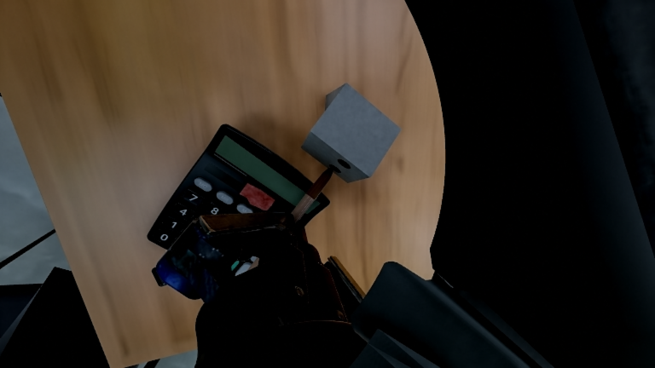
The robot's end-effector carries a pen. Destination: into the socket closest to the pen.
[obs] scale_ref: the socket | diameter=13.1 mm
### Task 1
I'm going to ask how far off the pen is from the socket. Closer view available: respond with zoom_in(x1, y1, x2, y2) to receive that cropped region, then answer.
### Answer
zoom_in(290, 120, 390, 220)
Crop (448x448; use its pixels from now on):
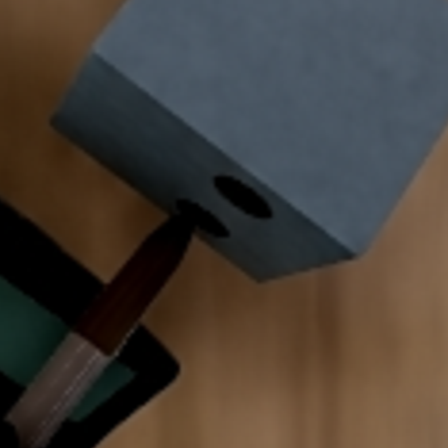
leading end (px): (192, 211)
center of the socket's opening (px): (202, 218)
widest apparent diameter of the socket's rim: 63 px
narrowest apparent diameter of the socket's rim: 18 px
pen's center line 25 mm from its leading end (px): (118, 308)
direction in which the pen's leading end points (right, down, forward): [0.60, -0.79, 0.16]
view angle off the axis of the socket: 73 degrees
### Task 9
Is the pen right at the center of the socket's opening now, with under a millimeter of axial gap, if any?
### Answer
yes
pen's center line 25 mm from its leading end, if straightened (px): (123, 310)
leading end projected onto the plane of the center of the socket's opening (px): (194, 208)
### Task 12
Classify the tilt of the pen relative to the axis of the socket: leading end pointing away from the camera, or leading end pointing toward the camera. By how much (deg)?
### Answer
4 degrees toward
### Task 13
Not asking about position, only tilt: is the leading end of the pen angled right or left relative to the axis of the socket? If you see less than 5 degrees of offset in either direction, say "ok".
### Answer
ok
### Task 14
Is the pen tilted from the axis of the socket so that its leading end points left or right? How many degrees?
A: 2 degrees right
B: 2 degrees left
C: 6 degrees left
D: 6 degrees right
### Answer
A
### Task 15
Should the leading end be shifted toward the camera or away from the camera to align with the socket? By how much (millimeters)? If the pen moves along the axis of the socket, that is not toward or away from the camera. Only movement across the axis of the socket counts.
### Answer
Unclear from this view: probably between 7.0 mm toward and 4.0 mm away. I'd look again from closer, or from another side.
